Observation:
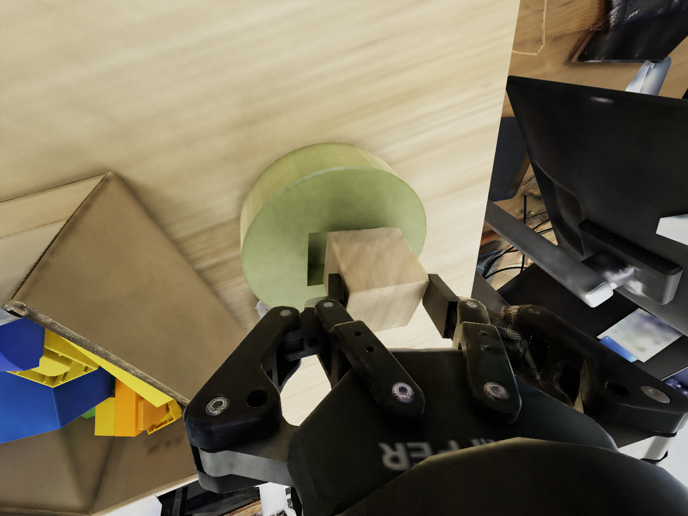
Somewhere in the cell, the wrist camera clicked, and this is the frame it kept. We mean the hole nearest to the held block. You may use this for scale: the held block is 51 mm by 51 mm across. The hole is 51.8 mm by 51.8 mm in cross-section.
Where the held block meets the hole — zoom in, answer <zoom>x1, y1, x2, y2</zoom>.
<zoom>260, 180, 460, 380</zoom>
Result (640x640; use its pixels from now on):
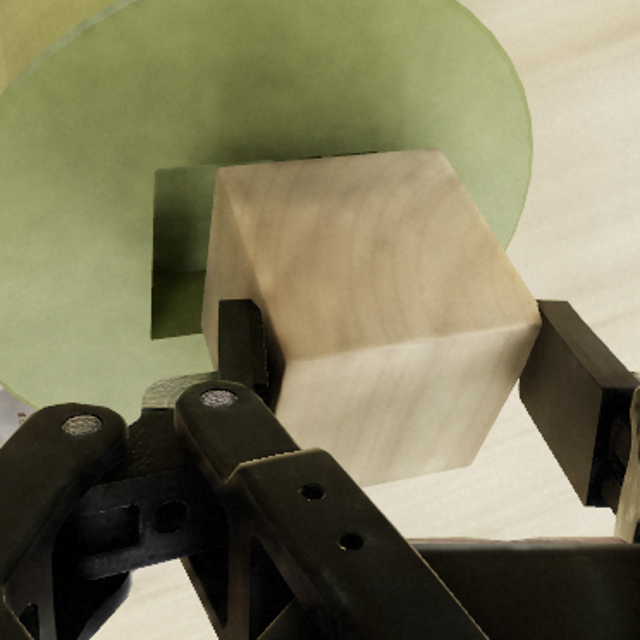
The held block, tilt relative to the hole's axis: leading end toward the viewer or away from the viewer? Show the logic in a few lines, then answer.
If it were straight, the held block would be seen about 45° from end-on
It's seen about 50° from end-on
Its rear end leans 50 - 45 = 5° away from the viewer, so its leading end points toward the viewer
Answer: Toward
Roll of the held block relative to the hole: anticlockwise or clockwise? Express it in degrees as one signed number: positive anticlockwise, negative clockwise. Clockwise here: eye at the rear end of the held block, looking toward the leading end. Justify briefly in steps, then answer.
Across its leading end, its midline runs from (207, 252) to (413, 228)
Matched to the hole, that would run from (207, 251) to (412, 229)
So it's rolled about 1° anticlockwise
Answer: 1
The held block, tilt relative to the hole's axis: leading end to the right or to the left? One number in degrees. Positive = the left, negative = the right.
-3
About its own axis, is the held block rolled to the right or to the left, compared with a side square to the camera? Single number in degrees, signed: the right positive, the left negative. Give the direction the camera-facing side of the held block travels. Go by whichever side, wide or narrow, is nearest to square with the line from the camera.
25
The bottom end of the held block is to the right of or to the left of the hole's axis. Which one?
Right
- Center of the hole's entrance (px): (259, 249)
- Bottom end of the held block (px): (313, 239)
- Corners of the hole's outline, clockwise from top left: (154, 169), (378, 151), (343, 314), (150, 340)
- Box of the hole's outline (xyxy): [150, 151, 378, 340]
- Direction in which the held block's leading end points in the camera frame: [-0.27, -0.71, 0.65]
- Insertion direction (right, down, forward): [-0.28, -0.63, 0.72]
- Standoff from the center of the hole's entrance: 5.9 mm
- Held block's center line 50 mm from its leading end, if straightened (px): (397, 402)
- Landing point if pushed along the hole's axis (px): (305, 224)
